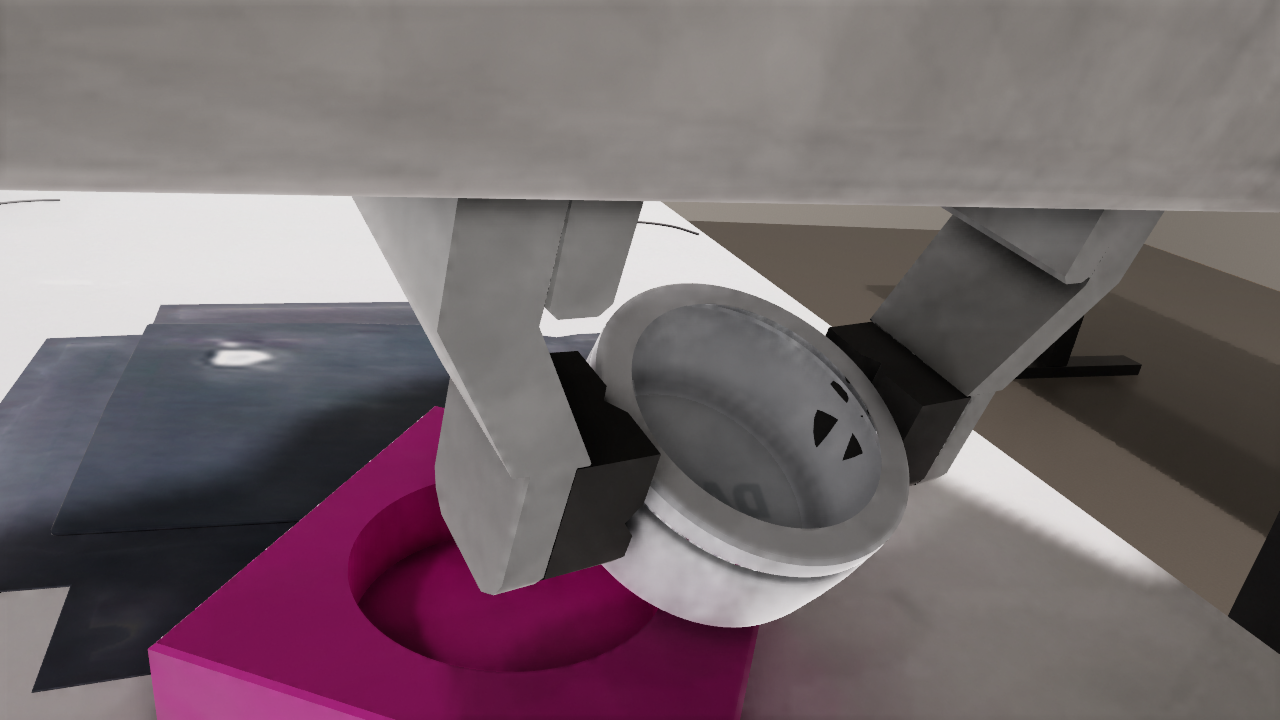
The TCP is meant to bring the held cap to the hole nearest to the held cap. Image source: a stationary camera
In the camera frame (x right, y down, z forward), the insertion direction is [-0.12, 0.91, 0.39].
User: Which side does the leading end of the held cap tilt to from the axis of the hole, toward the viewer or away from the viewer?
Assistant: Away
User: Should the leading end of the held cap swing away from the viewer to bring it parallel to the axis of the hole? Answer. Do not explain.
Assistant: No
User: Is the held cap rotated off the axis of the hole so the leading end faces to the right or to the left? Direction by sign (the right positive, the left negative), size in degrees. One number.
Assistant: -16.4
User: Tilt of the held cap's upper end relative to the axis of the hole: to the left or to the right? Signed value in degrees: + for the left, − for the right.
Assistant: -16.4
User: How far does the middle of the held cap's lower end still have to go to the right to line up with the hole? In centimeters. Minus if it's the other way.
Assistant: -2.3
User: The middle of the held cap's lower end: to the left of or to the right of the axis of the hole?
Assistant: Right
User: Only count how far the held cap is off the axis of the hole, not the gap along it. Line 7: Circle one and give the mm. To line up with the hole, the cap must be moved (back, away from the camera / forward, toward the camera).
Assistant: Back, away from the camera, 1 mm
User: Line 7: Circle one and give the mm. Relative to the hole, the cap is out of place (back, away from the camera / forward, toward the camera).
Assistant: Forward, toward the camera, 1 mm
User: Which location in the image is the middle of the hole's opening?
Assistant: [512, 556]
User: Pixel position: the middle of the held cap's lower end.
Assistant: [691, 493]
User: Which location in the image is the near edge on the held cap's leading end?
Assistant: [670, 621]
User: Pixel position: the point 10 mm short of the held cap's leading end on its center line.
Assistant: [725, 450]
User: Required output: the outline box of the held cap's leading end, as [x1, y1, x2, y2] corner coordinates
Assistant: [553, 381, 818, 632]
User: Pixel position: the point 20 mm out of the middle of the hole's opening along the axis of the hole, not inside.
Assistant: [522, 427]
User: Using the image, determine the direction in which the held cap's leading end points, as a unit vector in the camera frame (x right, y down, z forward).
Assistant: [-0.38, 0.64, 0.67]
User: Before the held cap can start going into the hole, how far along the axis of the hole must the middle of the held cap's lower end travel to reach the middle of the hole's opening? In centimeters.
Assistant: 1.4 cm
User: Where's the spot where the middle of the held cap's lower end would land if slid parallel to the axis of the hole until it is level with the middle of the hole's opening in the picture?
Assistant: [676, 581]
